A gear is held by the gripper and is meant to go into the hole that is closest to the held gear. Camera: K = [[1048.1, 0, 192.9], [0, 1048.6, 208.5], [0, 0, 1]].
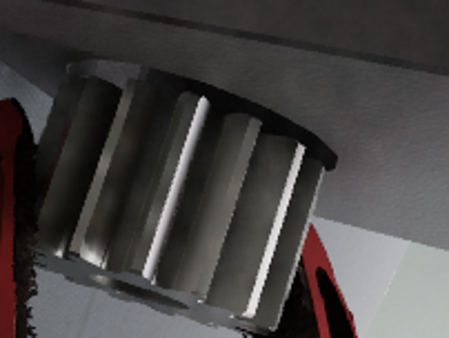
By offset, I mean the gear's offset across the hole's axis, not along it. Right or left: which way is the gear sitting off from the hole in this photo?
left
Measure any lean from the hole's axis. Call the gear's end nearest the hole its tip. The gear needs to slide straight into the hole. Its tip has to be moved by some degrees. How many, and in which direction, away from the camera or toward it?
3 degrees, toward the camera.
